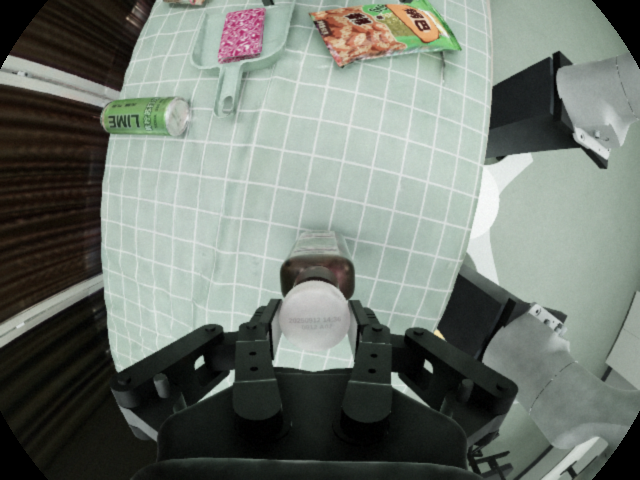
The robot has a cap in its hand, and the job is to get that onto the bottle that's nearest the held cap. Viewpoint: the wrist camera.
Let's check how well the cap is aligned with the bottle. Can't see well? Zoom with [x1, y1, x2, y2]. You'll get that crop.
[250, 260, 370, 380]
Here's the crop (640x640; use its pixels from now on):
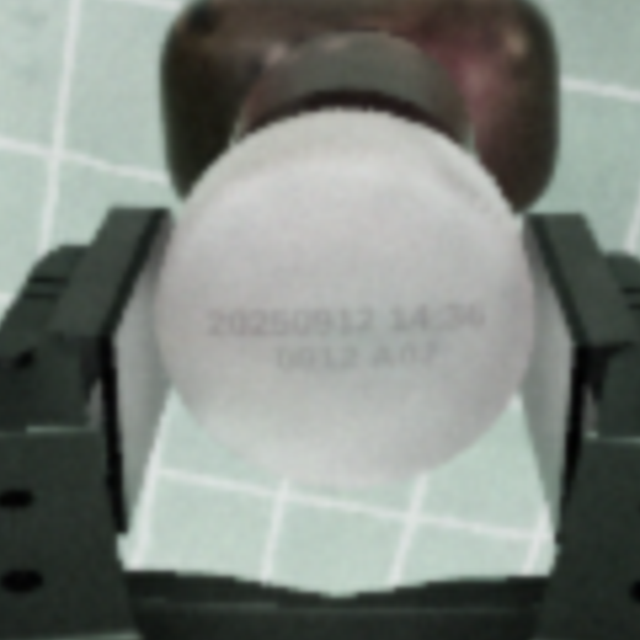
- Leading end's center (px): (346, 278)
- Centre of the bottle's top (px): (349, 212)
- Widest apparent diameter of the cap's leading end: 355 px
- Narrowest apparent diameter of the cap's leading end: 322 px
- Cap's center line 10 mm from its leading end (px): (345, 313)
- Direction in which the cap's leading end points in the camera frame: [-0.01, -0.11, 0.99]
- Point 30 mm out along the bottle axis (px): (337, 330)
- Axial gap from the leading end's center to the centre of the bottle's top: 1.74 cm
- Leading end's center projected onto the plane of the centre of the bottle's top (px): (352, 215)
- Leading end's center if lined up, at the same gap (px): (343, 275)

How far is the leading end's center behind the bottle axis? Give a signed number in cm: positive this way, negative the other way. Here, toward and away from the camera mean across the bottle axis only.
+0.03

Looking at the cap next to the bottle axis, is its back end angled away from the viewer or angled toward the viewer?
Toward

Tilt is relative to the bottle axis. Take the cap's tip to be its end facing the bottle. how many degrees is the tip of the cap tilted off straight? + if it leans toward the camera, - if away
-5.4°
